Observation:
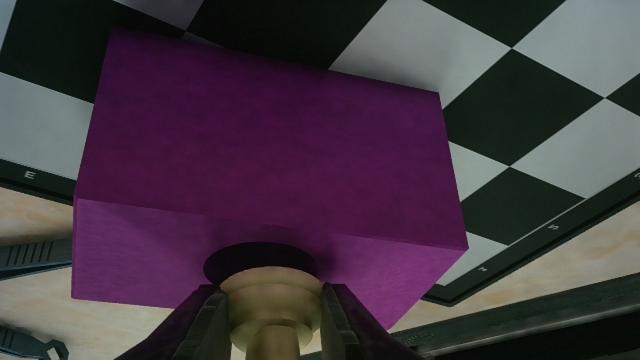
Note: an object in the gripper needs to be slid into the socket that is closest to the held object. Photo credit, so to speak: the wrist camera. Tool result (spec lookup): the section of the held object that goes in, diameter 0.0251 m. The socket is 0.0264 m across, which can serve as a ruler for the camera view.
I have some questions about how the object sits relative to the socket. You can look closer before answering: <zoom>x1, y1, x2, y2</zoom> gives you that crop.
<zoom>190, 110, 440, 360</zoom>
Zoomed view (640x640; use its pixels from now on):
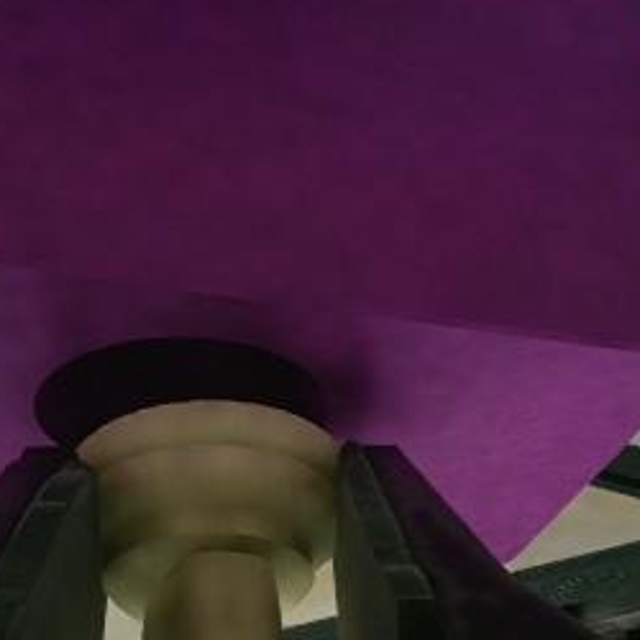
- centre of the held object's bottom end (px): [208, 470]
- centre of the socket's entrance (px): [182, 412]
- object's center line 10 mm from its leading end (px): [208, 575]
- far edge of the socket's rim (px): [182, 477]
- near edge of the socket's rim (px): [182, 336]
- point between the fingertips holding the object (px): [207, 436]
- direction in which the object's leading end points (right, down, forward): [-0.05, -0.78, 0.62]
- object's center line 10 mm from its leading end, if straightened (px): [207, 577]
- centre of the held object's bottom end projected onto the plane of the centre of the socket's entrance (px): [209, 420]
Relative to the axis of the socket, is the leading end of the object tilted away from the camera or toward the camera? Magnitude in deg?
away, 3 deg
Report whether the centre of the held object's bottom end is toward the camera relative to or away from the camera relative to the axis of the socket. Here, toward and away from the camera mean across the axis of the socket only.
away
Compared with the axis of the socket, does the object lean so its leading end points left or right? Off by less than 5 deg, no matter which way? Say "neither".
neither
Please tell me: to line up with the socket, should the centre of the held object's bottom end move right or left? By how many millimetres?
left, 2.4 mm
